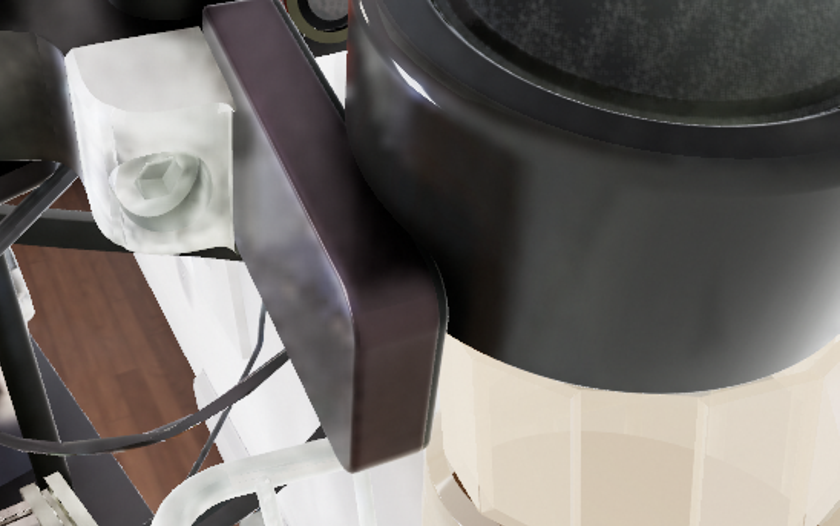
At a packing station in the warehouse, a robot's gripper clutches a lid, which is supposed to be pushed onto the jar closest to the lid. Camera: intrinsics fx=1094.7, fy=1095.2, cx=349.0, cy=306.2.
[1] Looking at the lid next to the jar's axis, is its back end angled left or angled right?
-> right
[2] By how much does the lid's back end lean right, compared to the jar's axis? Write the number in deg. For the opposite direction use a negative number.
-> 11
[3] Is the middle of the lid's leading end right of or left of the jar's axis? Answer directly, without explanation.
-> left
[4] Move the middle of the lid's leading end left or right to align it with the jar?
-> right
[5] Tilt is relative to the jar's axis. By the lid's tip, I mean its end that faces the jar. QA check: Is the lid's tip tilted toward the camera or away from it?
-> The tip is tilted 16° away from the camera.
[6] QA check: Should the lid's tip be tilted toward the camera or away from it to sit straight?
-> The tip should be tilted 16° toward the camera.
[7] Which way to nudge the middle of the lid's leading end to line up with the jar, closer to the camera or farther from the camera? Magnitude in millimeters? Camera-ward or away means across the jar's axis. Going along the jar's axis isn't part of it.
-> farther, 2.9 mm
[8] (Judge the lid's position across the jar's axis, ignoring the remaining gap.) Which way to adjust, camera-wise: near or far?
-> Far.
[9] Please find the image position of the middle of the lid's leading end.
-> (604, 186)
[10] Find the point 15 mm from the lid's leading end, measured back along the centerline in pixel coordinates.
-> (645, 34)
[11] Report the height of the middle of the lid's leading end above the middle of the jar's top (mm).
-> 10.9 mm
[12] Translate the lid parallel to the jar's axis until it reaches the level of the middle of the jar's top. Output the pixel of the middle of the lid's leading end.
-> (603, 299)
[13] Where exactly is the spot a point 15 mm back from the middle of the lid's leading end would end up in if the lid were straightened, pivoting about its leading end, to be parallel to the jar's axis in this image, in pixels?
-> (605, 8)
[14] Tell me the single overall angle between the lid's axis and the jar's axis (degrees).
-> 20°
